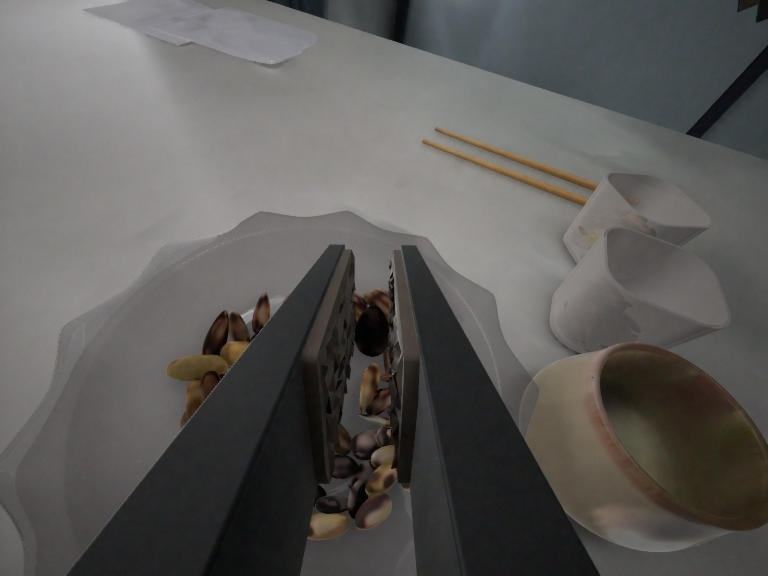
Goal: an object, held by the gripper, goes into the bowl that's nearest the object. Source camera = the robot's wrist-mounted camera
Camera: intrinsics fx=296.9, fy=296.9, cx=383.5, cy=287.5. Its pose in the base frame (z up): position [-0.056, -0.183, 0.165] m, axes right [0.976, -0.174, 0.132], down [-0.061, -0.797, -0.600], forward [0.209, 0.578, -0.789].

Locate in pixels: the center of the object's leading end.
(372, 330)
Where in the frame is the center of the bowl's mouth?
(311, 358)
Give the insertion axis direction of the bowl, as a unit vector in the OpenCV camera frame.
[-0.13, 0.60, 0.79]
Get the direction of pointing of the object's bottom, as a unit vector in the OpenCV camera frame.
[-0.07, 0.23, 0.97]
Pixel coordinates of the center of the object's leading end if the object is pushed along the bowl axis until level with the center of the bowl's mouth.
(363, 375)
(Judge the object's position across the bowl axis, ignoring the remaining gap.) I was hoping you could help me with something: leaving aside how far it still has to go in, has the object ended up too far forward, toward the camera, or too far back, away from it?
forward
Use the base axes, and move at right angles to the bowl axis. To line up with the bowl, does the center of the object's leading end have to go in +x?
no
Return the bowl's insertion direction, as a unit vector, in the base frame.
[0.00, 0.00, -1.00]
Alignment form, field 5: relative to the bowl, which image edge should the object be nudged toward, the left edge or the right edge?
Left edge
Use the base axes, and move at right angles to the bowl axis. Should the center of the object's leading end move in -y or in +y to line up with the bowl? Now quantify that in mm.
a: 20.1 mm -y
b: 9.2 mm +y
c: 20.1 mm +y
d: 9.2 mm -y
b
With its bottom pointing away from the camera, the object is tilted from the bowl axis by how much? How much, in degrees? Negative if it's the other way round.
24
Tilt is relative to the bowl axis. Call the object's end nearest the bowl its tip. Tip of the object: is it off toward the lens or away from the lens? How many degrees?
Away from the lens, 24°
